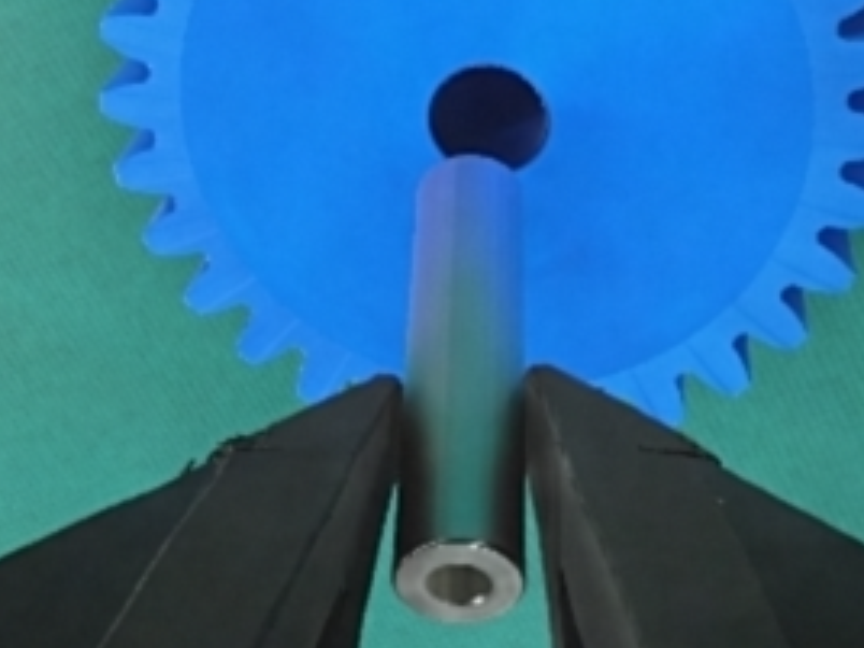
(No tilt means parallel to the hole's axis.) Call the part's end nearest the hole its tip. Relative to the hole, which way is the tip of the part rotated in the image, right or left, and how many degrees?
Left, 8 degrees
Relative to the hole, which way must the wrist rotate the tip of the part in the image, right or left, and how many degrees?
Right, 8 degrees
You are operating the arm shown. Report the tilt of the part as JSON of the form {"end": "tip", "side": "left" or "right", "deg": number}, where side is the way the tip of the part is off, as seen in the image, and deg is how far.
{"end": "tip", "side": "left", "deg": 8}
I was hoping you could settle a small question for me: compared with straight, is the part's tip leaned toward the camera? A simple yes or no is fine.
Yes
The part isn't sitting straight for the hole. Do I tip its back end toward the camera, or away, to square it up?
Toward
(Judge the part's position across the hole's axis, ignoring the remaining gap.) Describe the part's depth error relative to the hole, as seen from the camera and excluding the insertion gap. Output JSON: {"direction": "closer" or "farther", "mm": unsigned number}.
{"direction": "farther", "mm": 2.9}
